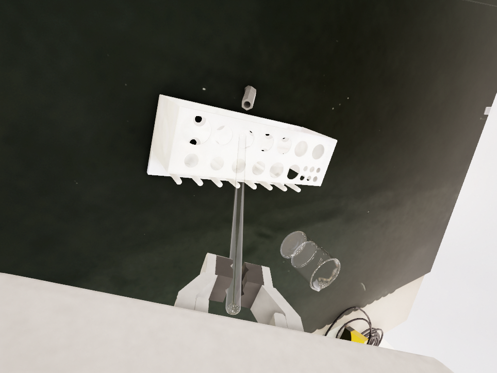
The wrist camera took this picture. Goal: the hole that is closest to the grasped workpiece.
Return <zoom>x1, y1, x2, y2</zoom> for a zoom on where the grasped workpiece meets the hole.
<zoom>190, 80, 290, 180</zoom>
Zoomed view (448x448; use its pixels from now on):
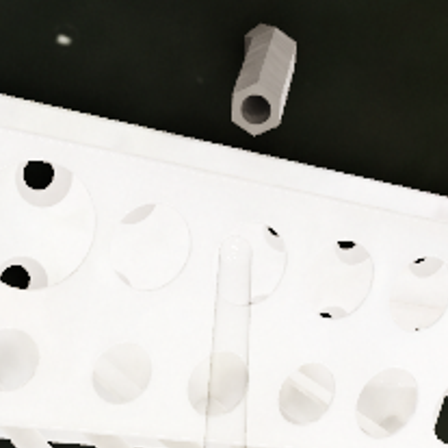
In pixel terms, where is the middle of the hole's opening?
(255, 109)
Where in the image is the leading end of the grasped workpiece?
(236, 246)
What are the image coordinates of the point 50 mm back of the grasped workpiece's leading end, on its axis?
(230, 352)
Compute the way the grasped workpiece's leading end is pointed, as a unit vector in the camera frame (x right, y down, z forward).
[0.01, -0.58, 0.81]
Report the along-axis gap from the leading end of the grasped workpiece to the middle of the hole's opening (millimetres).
70.5 mm
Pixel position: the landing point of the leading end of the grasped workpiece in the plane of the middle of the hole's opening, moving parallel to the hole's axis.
(267, 133)
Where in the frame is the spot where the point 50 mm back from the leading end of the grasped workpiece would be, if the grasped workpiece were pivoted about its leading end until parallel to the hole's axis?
(205, 355)
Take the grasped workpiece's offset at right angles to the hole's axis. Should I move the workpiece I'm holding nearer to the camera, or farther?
I should move it nearer.
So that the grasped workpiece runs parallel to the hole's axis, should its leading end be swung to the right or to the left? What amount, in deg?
Right, 5°
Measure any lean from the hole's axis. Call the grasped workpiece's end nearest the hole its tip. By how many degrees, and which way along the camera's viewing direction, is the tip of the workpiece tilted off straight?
2° away from the camera
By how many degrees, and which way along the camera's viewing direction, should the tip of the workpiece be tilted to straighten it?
2° toward the camera
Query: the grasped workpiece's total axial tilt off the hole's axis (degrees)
6°
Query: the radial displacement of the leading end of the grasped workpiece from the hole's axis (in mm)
7.4 mm
